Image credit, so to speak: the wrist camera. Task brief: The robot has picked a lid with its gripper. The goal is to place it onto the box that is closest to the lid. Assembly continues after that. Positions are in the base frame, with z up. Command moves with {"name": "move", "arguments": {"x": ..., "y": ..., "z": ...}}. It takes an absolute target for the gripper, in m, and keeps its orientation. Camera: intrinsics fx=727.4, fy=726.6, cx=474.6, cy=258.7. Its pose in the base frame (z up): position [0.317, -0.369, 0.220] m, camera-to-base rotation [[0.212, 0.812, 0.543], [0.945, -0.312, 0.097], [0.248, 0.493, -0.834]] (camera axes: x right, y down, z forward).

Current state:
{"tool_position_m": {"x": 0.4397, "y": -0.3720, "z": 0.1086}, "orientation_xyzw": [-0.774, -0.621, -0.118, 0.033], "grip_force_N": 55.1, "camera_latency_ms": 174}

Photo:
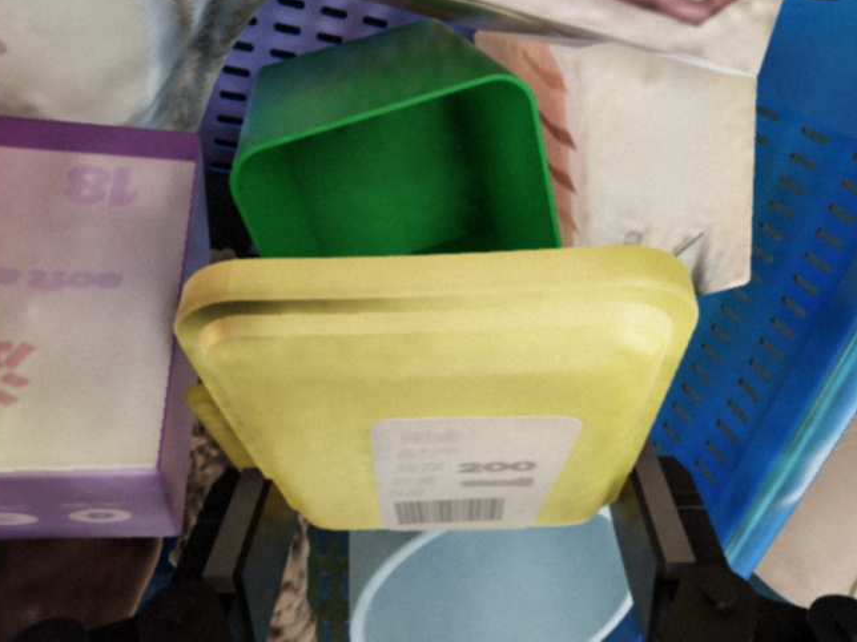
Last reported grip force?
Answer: 55.1 N
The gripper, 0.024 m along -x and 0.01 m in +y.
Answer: {"name": "move", "arguments": {"x": 0.4157, "y": -0.3620, "z": 0.1086}}
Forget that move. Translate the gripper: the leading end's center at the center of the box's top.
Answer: {"name": "move", "arguments": {"x": 0.4430, "y": -0.3635, "z": 0.0634}}
